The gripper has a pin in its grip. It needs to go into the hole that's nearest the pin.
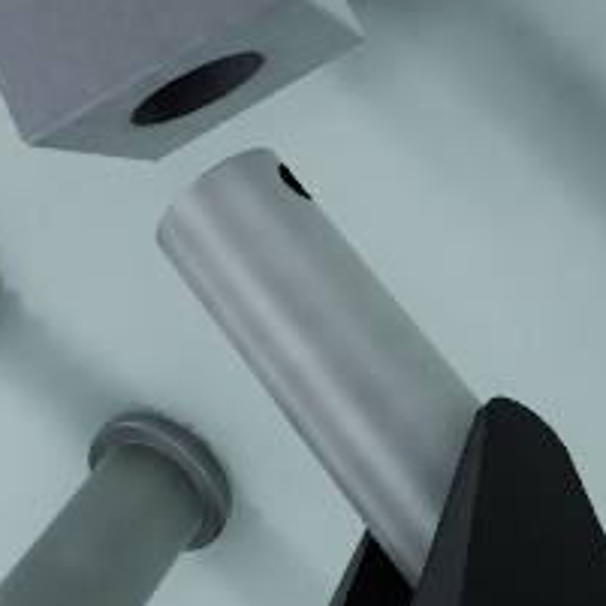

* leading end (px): (214, 196)
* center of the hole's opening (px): (198, 89)
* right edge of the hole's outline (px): (264, 57)
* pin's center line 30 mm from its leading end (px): (428, 469)
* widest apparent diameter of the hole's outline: 148 px
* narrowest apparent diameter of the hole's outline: 38 px
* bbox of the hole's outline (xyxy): [130, 51, 264, 125]
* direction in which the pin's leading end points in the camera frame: [-0.60, -0.70, 0.39]
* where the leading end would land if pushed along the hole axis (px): (167, 98)
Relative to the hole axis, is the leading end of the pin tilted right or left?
left
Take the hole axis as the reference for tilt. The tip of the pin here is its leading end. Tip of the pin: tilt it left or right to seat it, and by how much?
Right by 12°
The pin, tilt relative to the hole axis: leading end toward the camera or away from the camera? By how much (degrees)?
away, 10 deg
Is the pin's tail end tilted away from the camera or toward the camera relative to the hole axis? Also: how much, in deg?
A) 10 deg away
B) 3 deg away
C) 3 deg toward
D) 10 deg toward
D
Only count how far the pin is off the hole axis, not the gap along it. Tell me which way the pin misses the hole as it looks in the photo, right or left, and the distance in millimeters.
Left, 3.0 millimeters
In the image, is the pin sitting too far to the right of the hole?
No
